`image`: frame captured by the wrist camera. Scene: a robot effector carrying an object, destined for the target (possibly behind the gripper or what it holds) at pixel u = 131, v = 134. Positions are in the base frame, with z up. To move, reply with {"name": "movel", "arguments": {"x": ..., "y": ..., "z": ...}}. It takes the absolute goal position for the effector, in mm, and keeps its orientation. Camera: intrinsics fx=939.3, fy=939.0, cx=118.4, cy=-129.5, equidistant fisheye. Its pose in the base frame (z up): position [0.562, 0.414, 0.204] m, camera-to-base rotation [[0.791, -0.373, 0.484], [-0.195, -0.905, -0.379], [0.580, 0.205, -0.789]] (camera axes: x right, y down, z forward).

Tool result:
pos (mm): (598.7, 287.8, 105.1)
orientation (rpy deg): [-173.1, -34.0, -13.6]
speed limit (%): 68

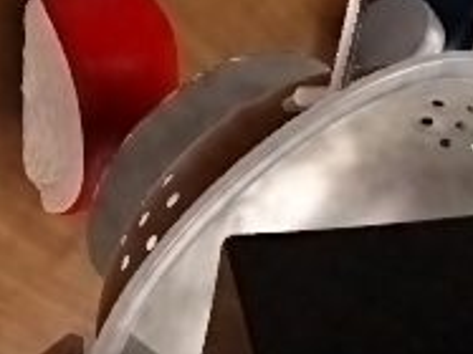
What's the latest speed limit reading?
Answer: 68%
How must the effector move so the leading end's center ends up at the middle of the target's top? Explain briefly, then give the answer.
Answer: Now at (598.7, 287.8, 105.1)
Move by (-2.1, -1.1, -28.4)
x: 598.7 - 2.1 = 596.6
y: 287.8 - 1.1 = 286.7
z: 105.1 - 28.4 = 76.7
=> {"name": "movel", "arguments": {"x": 596.6, "y": 286.7, "z": 76.7}}
